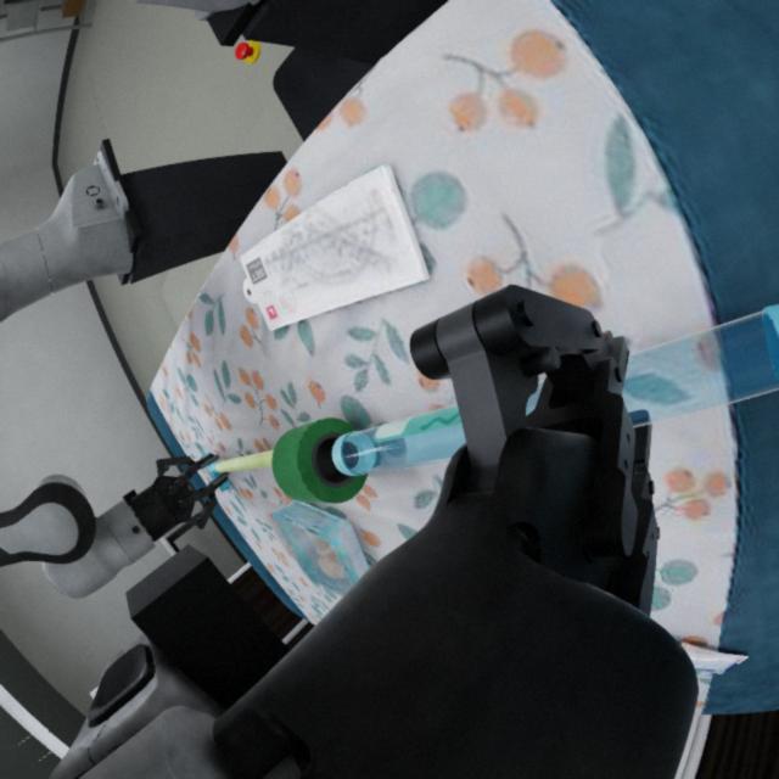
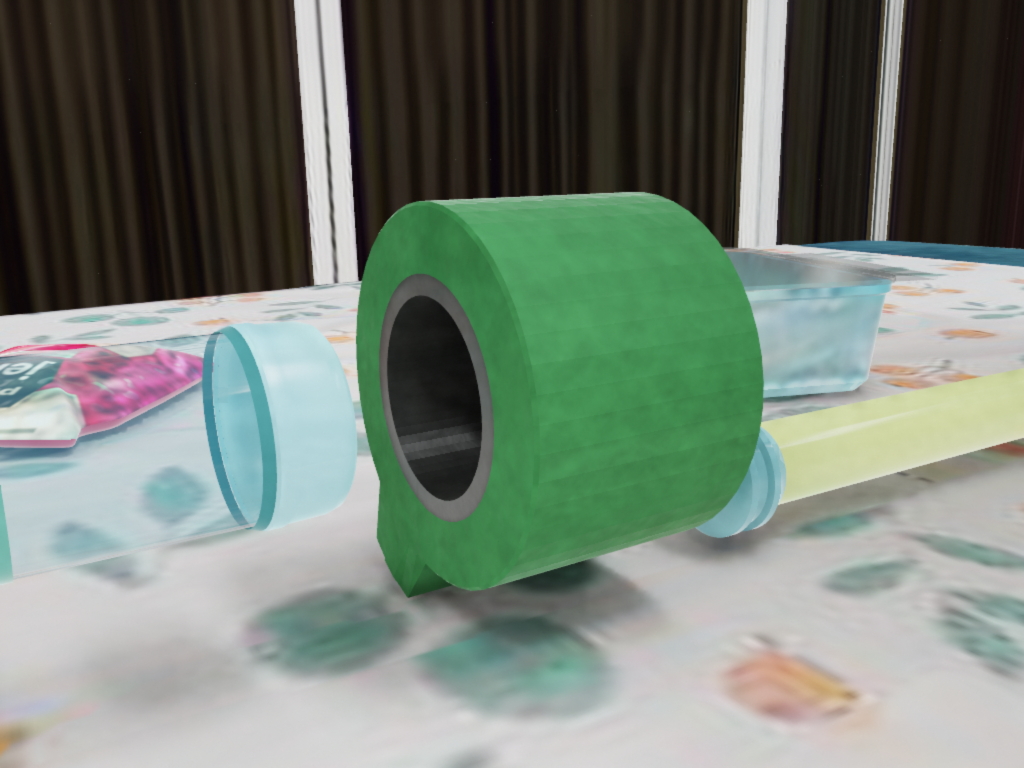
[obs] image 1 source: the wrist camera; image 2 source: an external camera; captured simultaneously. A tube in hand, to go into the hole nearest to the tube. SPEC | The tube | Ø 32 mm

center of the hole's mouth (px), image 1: (335, 460)
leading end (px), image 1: (348, 455)
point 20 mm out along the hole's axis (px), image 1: (350, 457)
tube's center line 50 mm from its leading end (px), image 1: (393, 446)
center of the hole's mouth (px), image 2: (430, 398)
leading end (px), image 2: (322, 415)
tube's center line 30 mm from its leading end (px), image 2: (124, 448)
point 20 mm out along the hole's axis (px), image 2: (320, 416)
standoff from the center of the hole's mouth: 20.8 mm
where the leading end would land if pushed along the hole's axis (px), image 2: (437, 396)
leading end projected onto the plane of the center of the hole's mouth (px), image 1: (332, 457)
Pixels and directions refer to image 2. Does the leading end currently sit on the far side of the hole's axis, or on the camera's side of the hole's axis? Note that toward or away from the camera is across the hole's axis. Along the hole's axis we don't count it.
camera's side
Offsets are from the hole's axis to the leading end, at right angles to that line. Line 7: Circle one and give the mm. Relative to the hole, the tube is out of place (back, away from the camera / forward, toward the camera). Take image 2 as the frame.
Forward, toward the camera, 3.1 mm
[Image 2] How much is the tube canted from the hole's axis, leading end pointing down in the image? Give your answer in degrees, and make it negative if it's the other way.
0
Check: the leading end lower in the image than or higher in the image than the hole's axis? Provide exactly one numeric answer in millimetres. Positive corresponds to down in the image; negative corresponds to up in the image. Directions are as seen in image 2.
-0.1
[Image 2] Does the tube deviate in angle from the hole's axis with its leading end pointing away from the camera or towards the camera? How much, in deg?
away, 1°
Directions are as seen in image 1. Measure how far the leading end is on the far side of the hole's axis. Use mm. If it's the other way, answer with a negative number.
-2.2
